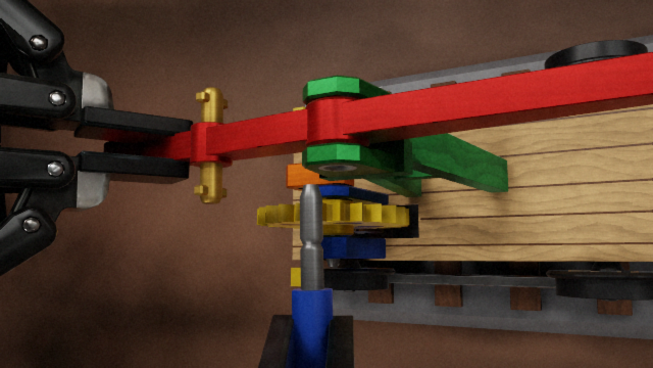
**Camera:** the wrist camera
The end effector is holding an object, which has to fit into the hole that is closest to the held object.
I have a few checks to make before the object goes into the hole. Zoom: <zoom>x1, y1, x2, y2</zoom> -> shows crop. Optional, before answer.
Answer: <zoom>220, 120, 380, 280</zoom>
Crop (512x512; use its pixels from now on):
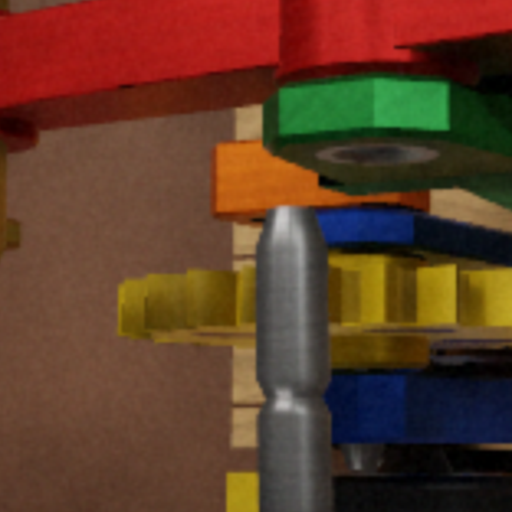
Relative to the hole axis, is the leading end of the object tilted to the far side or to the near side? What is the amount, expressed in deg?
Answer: 1.0 deg to the near side
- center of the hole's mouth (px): [377, 153]
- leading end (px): [290, 208]
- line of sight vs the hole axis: 80.7 deg
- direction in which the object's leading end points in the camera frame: [-0.02, -0.99, 0.12]
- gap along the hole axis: 6 mm
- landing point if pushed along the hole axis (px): [291, 150]
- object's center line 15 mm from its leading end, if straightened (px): [290, 365]
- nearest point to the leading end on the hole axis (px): [377, 211]
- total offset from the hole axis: 9 mm
